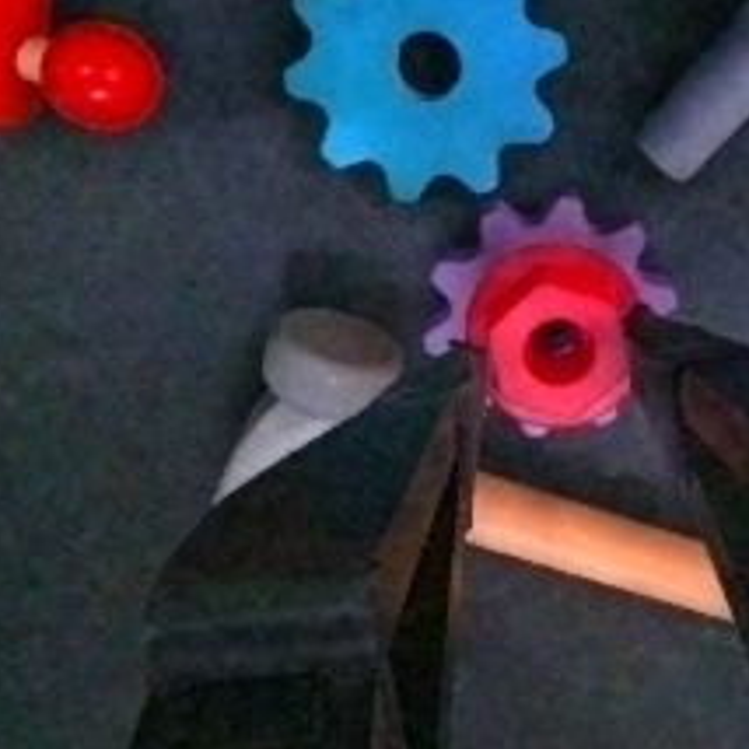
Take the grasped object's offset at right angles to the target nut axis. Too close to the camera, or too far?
Too close.
